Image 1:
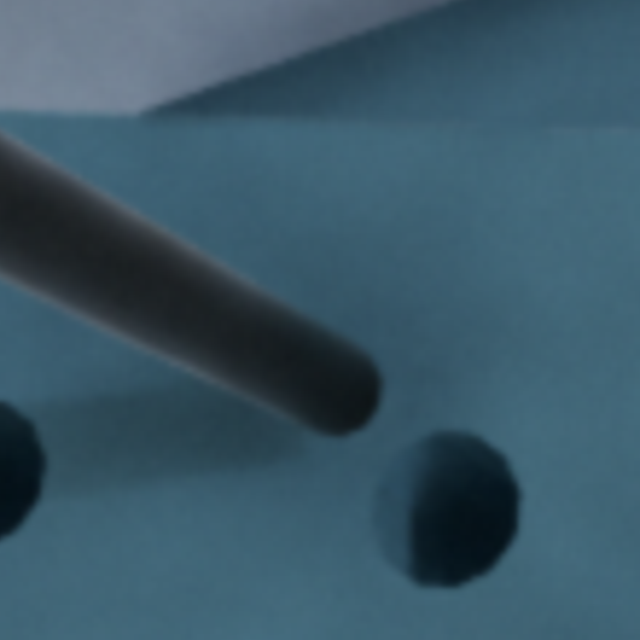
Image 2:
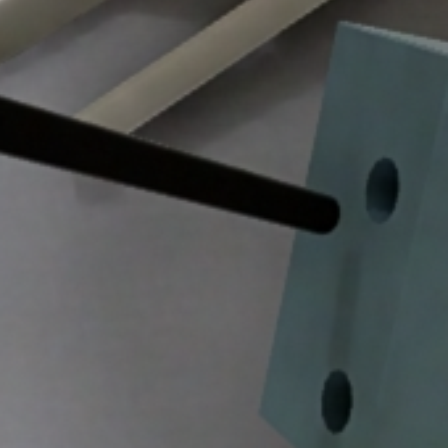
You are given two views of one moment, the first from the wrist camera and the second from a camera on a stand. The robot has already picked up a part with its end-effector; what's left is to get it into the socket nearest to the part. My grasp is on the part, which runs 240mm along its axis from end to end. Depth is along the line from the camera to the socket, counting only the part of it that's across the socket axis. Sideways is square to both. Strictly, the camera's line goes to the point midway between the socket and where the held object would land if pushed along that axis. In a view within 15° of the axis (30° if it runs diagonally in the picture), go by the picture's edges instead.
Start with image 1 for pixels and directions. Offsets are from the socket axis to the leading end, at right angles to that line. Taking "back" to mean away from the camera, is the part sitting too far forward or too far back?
too far back

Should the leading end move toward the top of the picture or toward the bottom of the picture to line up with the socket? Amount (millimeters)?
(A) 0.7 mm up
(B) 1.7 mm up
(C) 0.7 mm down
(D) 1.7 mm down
D

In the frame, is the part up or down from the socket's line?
It's up from the line in the frame.

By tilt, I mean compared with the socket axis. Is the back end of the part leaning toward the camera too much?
Yes

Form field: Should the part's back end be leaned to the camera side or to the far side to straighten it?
The back end should be leaned 11° to the far side.
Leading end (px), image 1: (340, 390)
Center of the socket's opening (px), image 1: (445, 509)
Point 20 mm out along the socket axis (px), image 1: (247, 370)
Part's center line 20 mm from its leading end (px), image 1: (196, 313)
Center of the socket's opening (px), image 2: (382, 190)
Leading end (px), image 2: (331, 216)
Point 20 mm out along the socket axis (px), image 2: (210, 168)
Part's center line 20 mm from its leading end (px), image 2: (178, 174)
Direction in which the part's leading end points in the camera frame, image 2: [0.73, 0.18, 0.66]
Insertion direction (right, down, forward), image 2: [0.85, 0.07, 0.53]
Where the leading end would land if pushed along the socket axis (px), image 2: (355, 219)
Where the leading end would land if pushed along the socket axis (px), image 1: (369, 411)

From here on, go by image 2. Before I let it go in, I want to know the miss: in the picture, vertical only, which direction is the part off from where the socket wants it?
Down
